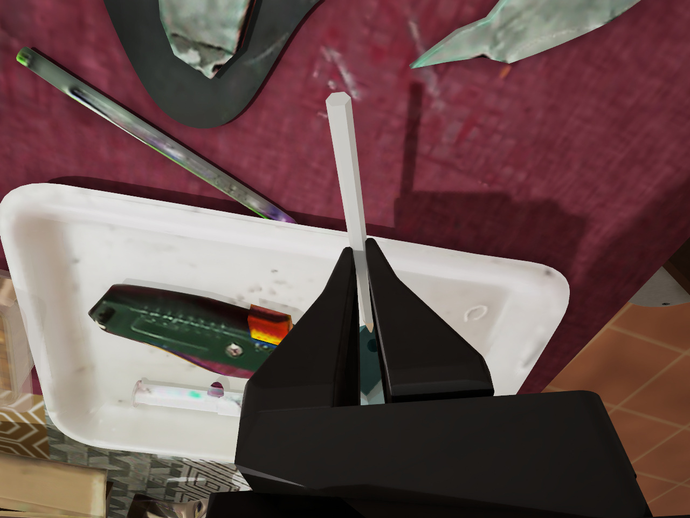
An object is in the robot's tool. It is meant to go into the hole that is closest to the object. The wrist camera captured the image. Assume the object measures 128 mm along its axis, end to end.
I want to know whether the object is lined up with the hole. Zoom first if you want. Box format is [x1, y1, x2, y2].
[310, 260, 410, 360]
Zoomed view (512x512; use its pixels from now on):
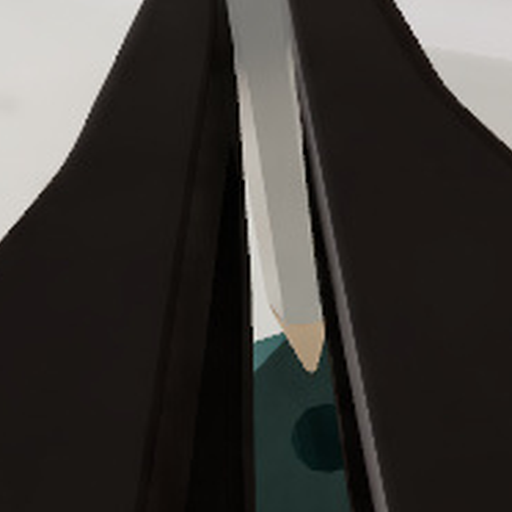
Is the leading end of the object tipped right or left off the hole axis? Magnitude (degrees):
left, 1°
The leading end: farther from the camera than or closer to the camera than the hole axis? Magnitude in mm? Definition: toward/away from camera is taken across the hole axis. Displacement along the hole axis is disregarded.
farther, 6.2 mm
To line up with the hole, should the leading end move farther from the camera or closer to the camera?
closer
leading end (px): (310, 366)
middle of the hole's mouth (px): (328, 437)
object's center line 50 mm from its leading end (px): (270, 73)
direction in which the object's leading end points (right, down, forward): [0.11, 0.57, 0.81]
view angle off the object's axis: 26°
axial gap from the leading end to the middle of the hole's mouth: 2.5 mm
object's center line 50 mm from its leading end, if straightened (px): (261, 74)
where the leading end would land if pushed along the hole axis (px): (312, 377)
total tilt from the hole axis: 1°
